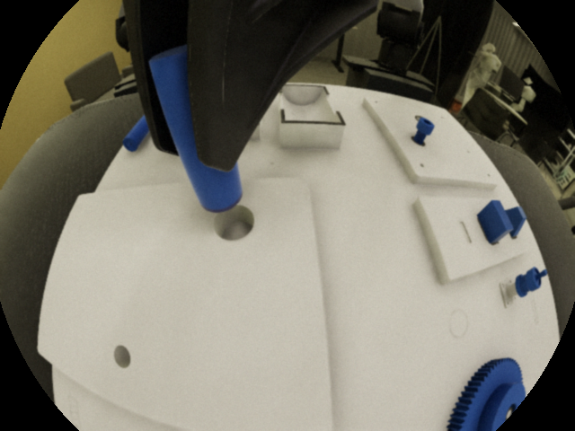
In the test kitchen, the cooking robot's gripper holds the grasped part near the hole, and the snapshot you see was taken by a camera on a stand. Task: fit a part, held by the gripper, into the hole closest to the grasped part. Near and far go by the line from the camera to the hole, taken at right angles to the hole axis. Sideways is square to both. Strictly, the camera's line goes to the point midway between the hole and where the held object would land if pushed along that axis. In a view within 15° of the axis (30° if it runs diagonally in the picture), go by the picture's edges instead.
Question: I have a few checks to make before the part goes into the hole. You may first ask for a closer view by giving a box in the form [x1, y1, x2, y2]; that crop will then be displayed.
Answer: [80, 0, 370, 290]
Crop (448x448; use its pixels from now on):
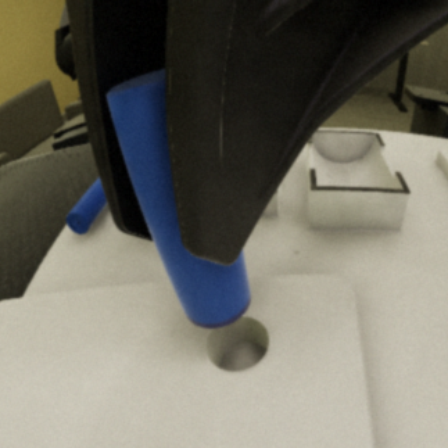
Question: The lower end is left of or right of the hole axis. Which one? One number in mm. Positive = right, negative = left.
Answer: -1.2
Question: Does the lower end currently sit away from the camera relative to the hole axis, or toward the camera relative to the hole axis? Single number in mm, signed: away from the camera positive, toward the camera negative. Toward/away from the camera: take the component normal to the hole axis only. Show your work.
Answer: Lower end at [217, 300], hole at [236, 342]
Gap along the axis ≈ 14.5 mm
Pushed straight in, it lands at [229, 335]
Its miss has a component of 8.6 px away from the camera
Scale that way ≈ 3.12 px/mm
Offset = 8.6 / 3.12 = 2.8 mm
So: +2.8
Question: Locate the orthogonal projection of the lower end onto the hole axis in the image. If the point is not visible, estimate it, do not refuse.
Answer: [225, 307]
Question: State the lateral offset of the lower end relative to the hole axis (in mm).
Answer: 3.0 mm
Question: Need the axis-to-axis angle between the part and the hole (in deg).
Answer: 1 degree
